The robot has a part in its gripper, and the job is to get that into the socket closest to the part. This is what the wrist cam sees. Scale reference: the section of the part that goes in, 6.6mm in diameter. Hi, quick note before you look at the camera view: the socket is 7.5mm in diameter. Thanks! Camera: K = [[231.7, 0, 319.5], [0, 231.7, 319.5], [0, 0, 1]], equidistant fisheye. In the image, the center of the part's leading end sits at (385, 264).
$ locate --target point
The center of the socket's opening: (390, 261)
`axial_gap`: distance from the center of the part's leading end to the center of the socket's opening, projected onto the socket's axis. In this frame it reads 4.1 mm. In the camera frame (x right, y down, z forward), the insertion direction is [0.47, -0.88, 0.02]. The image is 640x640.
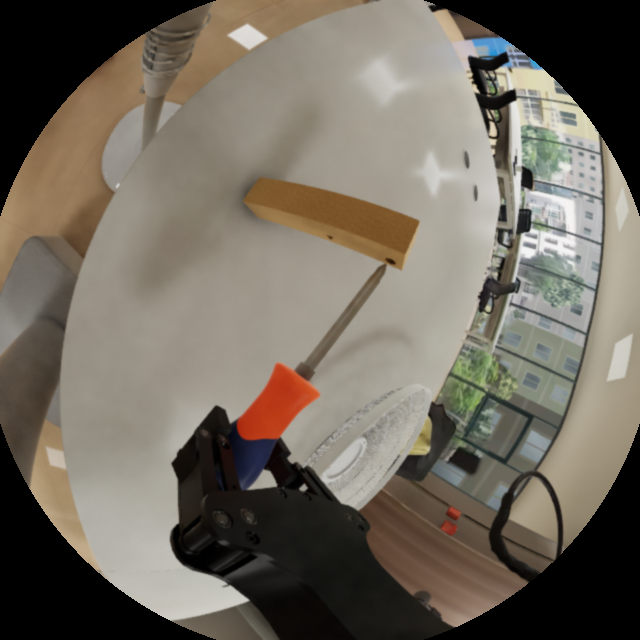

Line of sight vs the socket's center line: 68°
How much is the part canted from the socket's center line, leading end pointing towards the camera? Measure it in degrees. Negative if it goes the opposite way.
-11
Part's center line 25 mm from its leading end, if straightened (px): (368, 300)
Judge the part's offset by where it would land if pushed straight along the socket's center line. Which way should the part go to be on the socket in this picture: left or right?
right
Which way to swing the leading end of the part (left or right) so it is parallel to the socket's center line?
Left
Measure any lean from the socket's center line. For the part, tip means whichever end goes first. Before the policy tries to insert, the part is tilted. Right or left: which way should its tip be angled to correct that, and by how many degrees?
Left, 9 degrees
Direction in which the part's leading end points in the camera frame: [0.61, -0.77, 0.18]
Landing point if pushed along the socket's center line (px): (388, 259)
